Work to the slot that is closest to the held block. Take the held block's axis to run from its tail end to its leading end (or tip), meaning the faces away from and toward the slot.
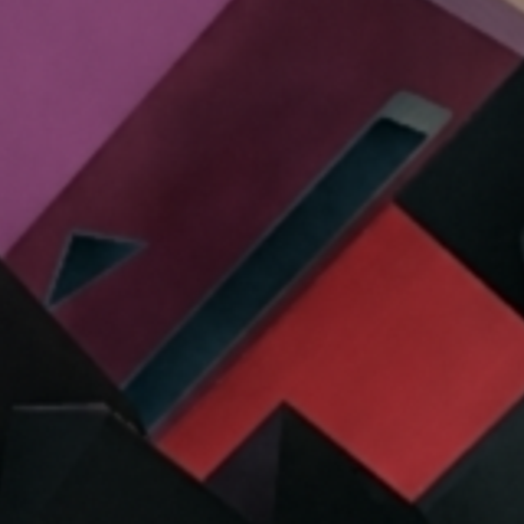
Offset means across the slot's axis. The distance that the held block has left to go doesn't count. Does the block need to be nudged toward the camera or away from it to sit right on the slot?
Away from it

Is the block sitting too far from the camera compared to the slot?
No

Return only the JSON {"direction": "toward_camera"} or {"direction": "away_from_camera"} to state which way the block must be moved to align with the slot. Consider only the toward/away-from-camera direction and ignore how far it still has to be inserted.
{"direction": "away_from_camera"}

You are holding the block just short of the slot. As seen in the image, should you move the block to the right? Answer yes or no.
No
